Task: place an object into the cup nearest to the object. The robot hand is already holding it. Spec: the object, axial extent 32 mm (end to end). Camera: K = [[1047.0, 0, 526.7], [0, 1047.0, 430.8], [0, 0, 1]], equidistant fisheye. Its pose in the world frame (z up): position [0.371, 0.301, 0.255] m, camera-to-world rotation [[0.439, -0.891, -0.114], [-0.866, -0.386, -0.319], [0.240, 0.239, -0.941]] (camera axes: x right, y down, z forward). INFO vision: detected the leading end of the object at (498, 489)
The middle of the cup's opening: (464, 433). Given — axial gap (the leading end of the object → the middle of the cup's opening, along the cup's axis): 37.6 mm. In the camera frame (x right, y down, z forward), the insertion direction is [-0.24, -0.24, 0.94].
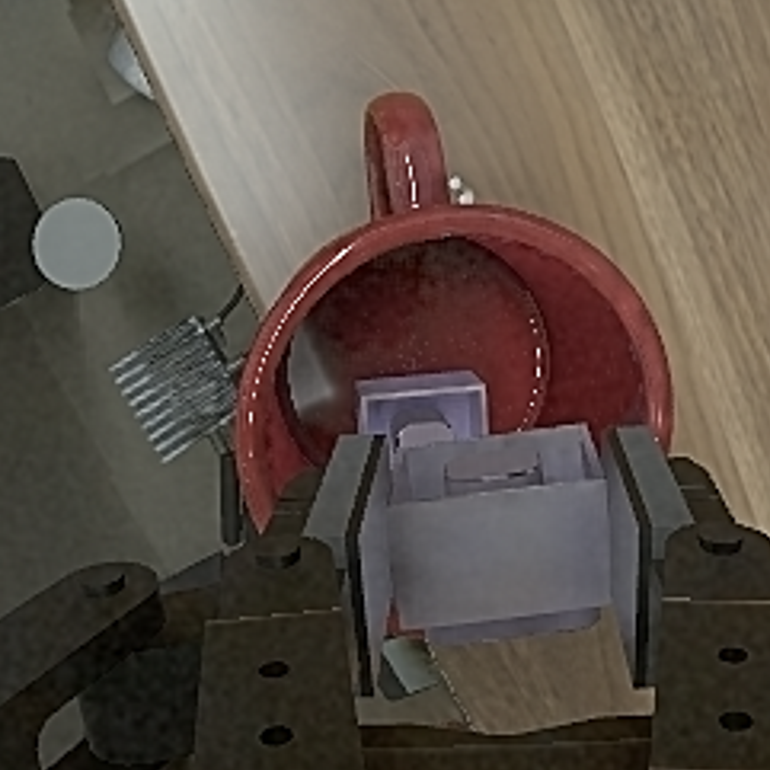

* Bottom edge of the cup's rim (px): (467, 619)
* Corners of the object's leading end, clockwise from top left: (397, 446), (585, 422), (597, 529), (415, 552)
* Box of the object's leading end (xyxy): [397, 422, 597, 552]
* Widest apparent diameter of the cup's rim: 400 px
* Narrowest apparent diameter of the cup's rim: 377 px
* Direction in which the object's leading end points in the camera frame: [-0.04, -0.25, 0.97]
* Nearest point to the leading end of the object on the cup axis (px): (504, 486)
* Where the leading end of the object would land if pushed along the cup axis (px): (459, 435)
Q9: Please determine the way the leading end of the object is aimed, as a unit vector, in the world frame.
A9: [0.10, -0.18, -0.98]
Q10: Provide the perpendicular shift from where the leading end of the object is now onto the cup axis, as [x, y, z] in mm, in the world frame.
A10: [0.8, -0.8, 0.0]
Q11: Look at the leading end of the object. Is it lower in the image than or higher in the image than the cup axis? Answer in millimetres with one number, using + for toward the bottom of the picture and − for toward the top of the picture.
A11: 0.3
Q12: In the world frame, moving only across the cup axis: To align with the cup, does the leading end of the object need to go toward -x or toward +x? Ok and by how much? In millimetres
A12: 0.8 mm +x
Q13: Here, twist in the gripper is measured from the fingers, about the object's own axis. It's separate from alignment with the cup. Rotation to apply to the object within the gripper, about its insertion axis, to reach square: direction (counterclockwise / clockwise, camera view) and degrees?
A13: clockwise, 6°
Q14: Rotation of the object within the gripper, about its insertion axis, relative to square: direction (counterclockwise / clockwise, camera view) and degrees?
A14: counterclockwise, 6°
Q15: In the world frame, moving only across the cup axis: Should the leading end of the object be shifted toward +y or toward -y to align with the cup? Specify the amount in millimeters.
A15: 0.8 mm -y
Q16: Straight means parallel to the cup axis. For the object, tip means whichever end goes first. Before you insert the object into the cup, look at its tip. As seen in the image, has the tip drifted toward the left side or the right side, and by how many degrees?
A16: The right side, 12 degrees
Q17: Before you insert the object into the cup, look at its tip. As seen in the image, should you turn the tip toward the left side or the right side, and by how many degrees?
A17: The left side, 12 degrees
